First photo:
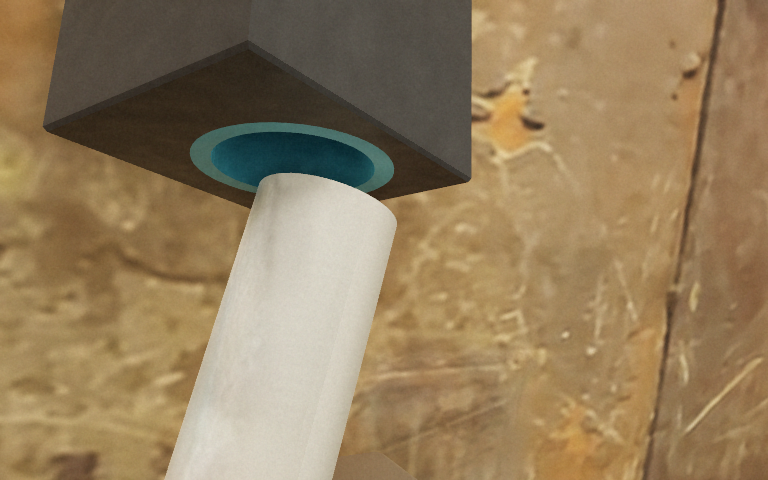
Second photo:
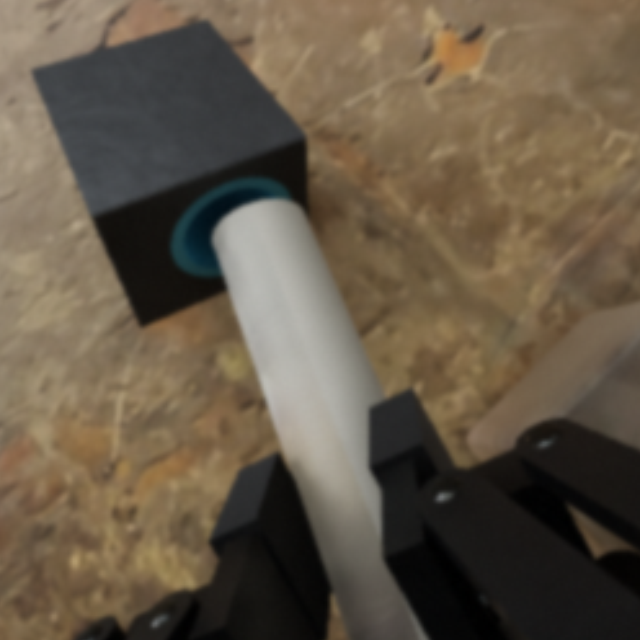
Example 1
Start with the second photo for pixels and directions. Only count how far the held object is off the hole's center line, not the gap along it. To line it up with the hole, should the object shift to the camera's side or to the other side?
the other side

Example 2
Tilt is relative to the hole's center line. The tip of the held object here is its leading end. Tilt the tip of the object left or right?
Left

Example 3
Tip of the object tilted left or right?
Right

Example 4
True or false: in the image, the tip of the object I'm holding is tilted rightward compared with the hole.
True

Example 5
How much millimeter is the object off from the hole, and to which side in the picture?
4.1 mm to the right

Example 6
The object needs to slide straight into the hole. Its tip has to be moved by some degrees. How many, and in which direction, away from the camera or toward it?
6 degrees, away from the camera.

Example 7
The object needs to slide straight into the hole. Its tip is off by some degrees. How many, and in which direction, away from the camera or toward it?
6 degrees, toward the camera.

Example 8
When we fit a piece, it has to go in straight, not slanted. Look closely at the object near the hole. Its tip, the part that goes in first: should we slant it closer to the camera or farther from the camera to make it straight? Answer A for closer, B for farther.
B
